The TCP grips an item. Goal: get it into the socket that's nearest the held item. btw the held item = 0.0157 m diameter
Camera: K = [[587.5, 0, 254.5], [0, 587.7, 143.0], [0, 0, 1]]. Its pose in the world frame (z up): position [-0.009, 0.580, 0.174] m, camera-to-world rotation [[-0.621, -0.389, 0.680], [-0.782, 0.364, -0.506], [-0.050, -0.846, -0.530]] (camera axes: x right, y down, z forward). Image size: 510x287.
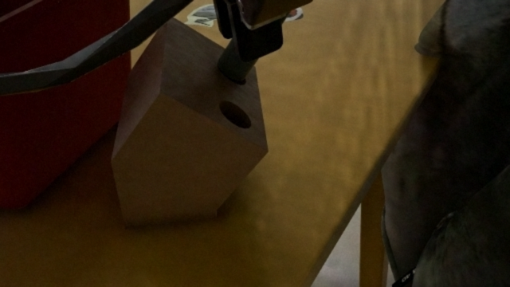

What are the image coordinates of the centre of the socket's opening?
(231,72)
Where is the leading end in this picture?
(230,71)
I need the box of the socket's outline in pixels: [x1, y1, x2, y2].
[217, 60, 246, 85]
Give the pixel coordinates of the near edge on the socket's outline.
(227,78)
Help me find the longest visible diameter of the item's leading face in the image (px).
32
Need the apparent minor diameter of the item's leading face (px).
14
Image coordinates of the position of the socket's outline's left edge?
(217,61)
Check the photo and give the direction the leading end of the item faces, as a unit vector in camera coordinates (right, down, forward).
[-0.52, 0.69, 0.51]
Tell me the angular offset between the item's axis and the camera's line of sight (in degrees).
64
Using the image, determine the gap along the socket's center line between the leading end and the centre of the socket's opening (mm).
0.9
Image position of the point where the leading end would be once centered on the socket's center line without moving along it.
(232,71)
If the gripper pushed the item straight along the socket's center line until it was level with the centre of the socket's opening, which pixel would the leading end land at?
(229,72)
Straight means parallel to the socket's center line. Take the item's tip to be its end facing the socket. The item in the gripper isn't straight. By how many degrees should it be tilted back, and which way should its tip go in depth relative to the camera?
4°, tip toward the camera
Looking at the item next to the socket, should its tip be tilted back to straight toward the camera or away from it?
Its tip should be tilted back toward the camera.
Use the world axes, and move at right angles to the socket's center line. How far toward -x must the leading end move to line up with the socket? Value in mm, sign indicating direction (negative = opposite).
-0.2
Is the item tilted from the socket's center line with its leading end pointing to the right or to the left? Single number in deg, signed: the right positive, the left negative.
+4
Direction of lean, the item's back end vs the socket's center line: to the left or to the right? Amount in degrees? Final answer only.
4 deg left
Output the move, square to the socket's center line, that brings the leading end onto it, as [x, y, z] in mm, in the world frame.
[0.2, -1.4, -0.7]
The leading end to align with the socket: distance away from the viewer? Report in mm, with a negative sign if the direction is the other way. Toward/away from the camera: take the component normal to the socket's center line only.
+1.3
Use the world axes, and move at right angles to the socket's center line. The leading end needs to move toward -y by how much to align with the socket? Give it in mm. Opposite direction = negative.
+1.4
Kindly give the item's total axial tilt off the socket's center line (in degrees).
5
